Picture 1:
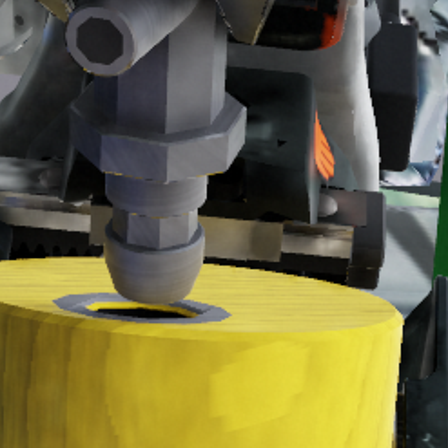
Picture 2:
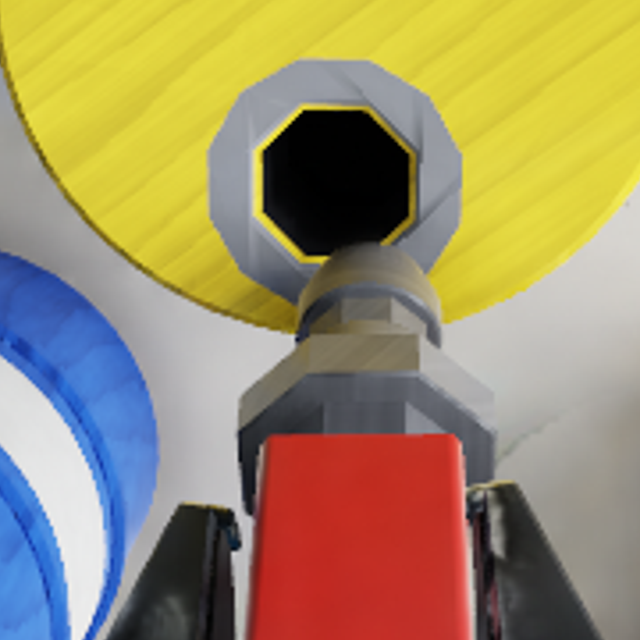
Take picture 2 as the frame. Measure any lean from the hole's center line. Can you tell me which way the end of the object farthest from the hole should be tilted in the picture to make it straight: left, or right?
Left
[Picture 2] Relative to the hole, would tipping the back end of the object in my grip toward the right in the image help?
No
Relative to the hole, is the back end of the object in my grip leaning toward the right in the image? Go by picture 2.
Yes
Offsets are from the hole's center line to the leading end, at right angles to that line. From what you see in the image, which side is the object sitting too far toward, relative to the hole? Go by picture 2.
The right
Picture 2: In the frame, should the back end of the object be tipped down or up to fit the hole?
up
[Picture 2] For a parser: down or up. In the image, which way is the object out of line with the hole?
down
